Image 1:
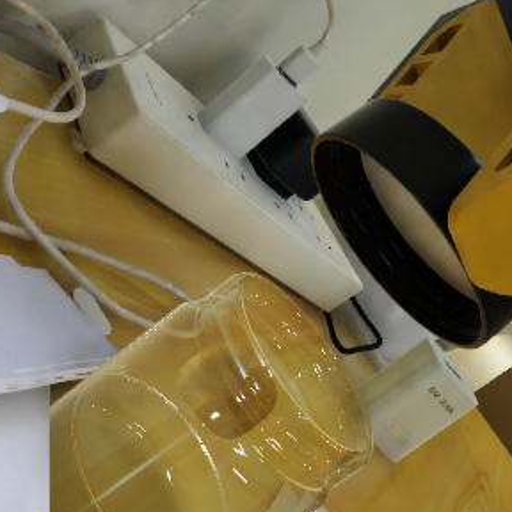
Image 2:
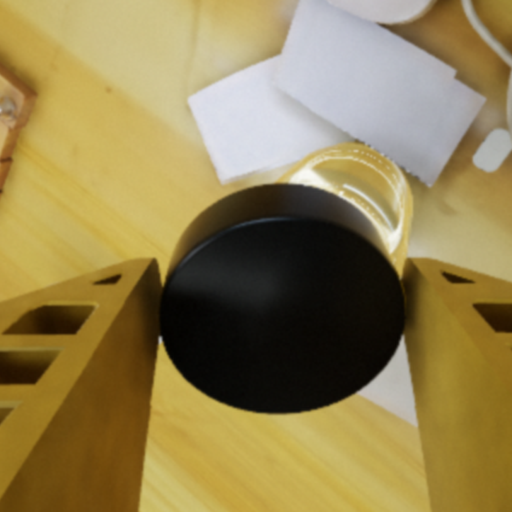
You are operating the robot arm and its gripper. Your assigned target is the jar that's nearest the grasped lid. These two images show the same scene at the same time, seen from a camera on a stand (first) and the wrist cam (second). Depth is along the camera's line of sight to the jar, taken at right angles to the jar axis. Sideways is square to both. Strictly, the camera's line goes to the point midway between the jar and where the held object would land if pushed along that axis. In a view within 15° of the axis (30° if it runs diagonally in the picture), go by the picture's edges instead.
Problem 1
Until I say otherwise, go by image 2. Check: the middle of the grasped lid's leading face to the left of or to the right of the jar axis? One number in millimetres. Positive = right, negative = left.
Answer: -5
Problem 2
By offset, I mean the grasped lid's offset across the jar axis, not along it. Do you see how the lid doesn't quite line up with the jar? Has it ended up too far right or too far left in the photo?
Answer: It's ended up too far left.
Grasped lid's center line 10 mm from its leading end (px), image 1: [427, 216]
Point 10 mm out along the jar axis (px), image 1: [345, 331]
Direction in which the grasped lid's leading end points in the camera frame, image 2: [-0.02, -0.40, 0.92]
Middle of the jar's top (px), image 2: [312, 264]
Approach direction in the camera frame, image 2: [0.36, -0.24, 0.90]
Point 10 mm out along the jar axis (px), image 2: [302, 281]
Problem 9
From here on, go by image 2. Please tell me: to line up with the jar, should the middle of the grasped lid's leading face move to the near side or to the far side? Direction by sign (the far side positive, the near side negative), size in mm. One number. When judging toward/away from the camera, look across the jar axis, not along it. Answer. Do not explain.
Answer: 8
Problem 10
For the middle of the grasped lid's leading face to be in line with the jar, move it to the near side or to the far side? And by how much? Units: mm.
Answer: Far side, 8 mm
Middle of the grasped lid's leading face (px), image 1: [388, 245]
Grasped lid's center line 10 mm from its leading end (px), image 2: [282, 313]
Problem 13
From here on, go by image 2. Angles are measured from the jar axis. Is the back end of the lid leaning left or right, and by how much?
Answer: Right, 24°
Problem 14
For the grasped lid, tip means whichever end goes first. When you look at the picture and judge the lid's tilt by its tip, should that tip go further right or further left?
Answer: The tip should go further right.
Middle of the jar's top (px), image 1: [306, 359]
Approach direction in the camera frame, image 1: [-0.77, 0.61, 0.17]
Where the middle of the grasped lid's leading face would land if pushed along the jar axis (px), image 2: [311, 233]
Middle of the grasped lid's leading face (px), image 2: [279, 281]
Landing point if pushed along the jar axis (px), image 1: [277, 329]
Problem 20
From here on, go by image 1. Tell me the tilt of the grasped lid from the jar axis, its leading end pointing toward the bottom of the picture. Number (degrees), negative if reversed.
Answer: 1
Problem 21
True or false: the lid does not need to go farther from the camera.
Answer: False
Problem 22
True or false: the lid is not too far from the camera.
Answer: True
